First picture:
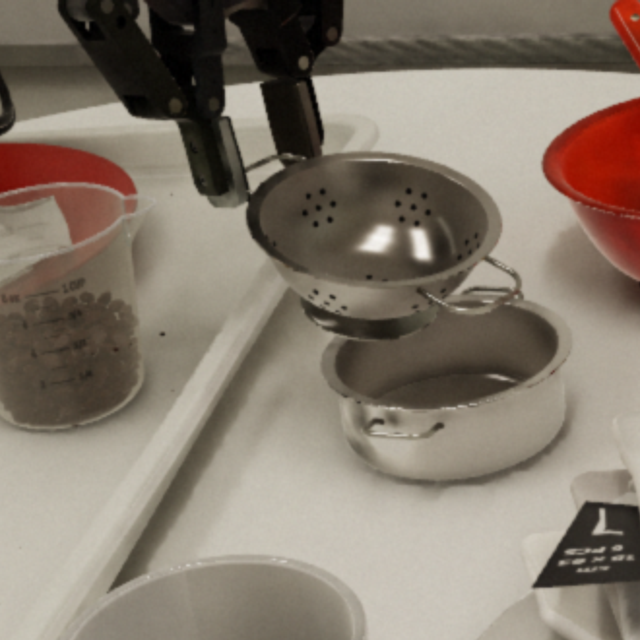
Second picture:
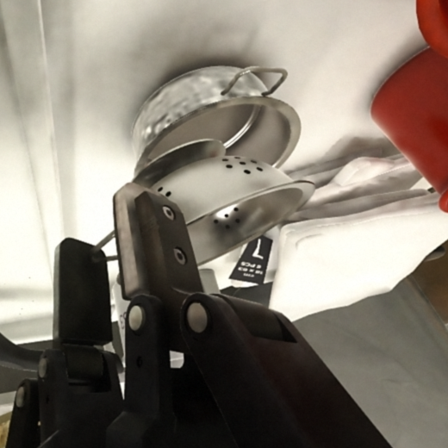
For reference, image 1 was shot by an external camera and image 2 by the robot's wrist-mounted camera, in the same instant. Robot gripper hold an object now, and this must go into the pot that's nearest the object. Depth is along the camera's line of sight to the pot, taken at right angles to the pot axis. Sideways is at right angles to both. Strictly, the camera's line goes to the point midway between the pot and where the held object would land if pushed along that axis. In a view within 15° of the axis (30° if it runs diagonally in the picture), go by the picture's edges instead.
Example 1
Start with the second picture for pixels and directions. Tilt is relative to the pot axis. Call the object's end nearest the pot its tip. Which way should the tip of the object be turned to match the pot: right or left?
Right

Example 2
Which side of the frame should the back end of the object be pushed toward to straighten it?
Left

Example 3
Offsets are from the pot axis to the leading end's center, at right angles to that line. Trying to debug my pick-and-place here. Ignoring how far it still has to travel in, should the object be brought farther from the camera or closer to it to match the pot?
Farther

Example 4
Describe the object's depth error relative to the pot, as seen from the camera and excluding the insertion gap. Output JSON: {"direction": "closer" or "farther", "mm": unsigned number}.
{"direction": "closer", "mm": 27.5}

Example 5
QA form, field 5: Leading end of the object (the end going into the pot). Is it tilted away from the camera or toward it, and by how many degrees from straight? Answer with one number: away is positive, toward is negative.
-11.5°

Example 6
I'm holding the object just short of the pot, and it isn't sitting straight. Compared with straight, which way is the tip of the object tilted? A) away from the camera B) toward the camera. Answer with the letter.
B
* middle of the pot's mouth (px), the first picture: (445, 348)
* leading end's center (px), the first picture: (369, 301)
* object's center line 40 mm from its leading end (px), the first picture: (374, 216)
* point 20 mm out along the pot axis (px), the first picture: (440, 303)
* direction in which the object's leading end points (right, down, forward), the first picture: [-0.04, 0.79, 0.61]
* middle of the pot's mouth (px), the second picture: (216, 162)
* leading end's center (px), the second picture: (175, 173)
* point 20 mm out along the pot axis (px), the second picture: (228, 189)
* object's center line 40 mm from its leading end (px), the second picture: (214, 241)
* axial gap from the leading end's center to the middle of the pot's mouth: 14.6 mm
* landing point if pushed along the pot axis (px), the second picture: (168, 152)
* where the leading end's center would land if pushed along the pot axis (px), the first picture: (374, 333)

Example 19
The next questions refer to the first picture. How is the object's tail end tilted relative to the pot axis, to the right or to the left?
right

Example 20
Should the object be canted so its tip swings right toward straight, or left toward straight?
Right
